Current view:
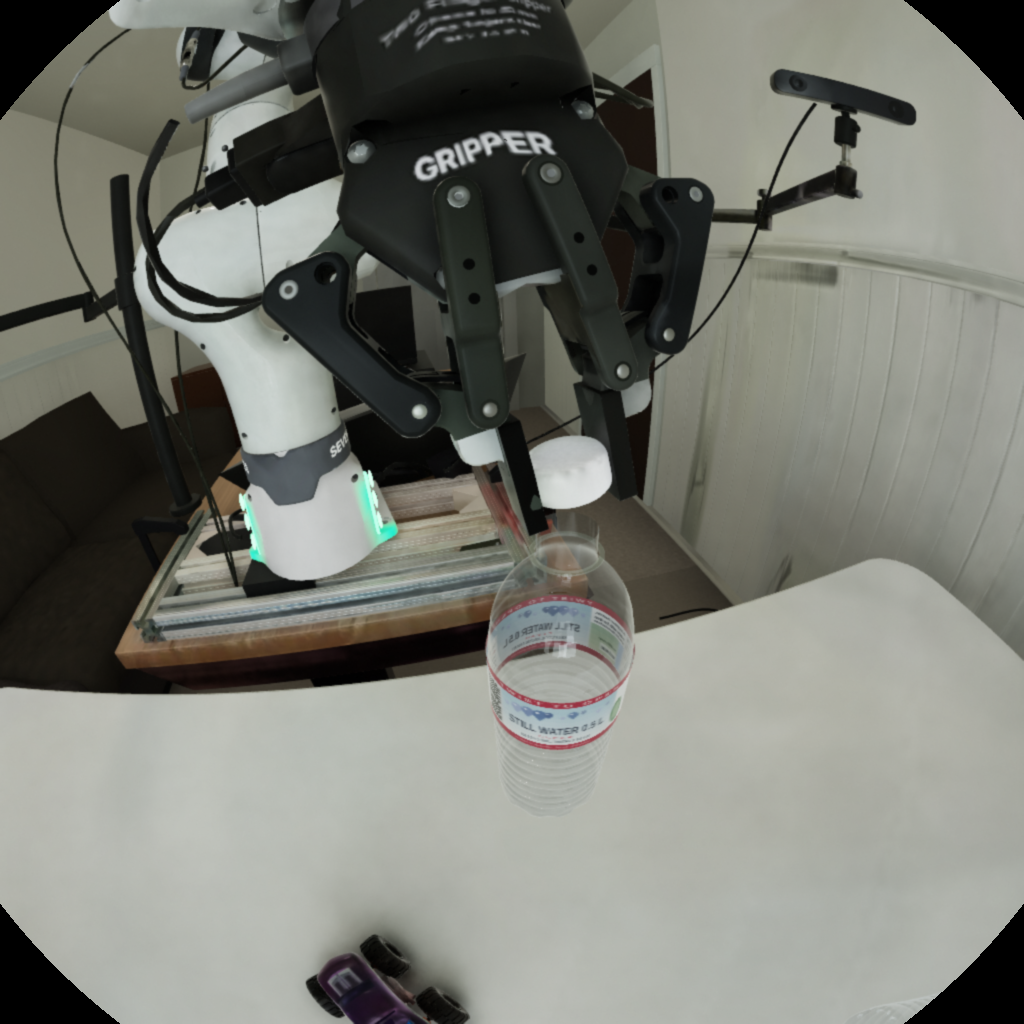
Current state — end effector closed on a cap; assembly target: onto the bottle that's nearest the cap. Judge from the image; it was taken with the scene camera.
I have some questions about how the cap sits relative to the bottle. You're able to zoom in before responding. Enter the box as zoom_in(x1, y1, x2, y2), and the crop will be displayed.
zoom_in(510, 420, 660, 570)
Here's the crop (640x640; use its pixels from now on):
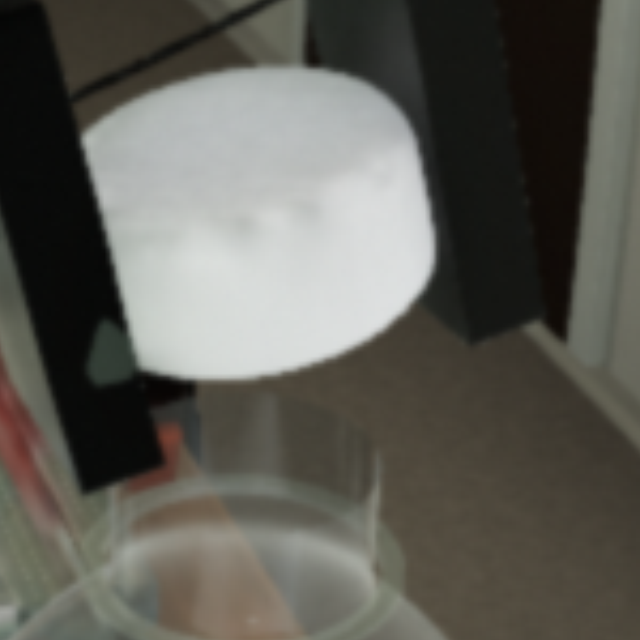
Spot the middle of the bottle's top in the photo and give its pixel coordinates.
[245, 459]
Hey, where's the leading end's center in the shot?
[254, 274]
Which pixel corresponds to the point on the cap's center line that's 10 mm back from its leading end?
[232, 163]
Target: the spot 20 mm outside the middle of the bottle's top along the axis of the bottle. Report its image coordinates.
[252, 238]
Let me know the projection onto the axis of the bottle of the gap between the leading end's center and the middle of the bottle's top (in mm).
17
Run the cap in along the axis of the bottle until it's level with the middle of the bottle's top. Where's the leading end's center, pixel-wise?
[248, 461]
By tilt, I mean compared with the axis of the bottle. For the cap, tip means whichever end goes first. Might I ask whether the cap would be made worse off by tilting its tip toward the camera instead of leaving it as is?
No
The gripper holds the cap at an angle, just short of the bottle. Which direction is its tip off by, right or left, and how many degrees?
Right, 11 degrees
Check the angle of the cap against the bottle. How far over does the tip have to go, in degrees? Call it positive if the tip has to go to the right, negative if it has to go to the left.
-11°
